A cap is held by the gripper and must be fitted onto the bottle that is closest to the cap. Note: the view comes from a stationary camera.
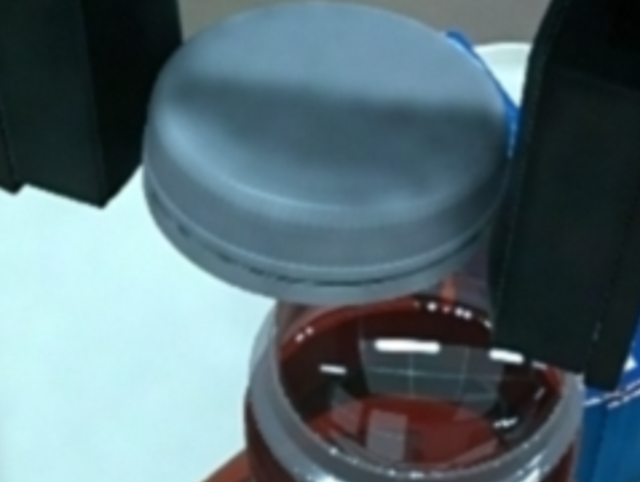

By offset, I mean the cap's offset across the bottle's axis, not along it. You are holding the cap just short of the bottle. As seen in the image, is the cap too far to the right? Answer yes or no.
No

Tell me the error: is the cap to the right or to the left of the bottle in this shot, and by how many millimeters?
To the left, 13.0 millimeters

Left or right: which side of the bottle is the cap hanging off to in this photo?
left

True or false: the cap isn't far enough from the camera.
False

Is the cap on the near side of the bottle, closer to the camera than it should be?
No

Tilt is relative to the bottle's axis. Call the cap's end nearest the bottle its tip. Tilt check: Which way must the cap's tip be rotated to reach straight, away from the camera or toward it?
The tip must be rotated 2° away from the camera.

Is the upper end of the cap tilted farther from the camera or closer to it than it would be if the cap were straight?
farther

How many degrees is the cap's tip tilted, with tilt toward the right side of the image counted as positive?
-3°

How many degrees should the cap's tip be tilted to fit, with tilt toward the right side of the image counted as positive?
3°
